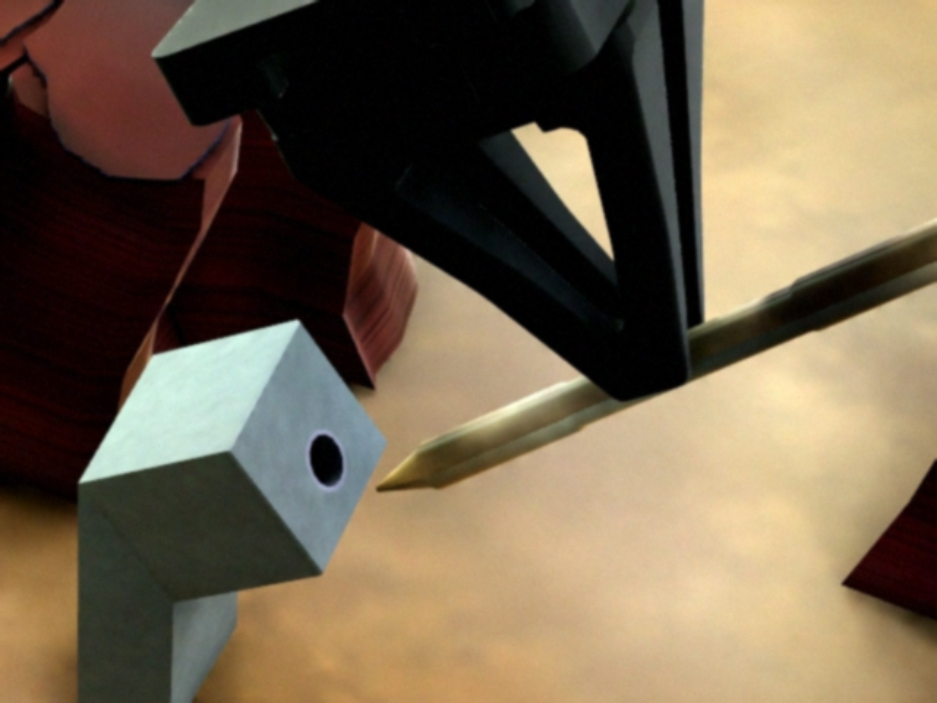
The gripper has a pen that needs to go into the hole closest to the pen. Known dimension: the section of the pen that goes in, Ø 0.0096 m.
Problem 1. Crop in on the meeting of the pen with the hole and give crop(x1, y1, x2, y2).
crop(270, 360, 550, 640)
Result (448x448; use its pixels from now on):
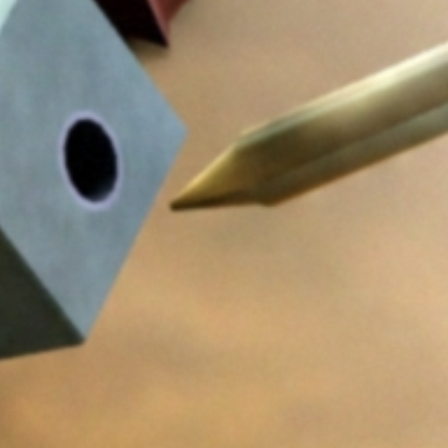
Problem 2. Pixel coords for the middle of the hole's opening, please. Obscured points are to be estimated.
[90, 160]
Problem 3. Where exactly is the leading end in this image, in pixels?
[172, 206]
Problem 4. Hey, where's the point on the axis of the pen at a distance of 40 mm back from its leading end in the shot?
[444, 89]
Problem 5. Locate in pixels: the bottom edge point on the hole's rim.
[99, 202]
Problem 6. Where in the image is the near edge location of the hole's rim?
[65, 165]
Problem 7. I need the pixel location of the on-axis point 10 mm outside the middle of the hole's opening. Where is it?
[155, 146]
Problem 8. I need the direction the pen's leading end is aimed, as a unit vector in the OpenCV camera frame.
[-0.79, 0.35, 0.50]
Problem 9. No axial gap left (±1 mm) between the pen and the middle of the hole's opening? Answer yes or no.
no
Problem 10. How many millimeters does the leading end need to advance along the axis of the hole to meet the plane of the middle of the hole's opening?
15.2 mm
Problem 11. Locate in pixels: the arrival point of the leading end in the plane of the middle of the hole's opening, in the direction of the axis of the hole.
[73, 226]
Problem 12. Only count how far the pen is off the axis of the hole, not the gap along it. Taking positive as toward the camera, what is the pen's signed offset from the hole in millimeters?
+6.0 mm
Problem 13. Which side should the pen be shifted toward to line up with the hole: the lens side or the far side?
the far side
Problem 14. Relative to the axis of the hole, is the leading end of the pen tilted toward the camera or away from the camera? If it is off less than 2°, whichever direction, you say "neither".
toward
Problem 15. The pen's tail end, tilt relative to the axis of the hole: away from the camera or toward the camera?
away
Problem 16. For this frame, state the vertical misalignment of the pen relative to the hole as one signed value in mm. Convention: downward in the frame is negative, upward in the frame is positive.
-7.3 mm
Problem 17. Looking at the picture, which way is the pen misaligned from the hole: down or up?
Down
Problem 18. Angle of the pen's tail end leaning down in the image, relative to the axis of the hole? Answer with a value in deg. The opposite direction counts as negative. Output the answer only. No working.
-9.8
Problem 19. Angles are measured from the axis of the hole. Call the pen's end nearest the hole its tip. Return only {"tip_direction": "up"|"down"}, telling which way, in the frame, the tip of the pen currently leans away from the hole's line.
{"tip_direction": "down"}
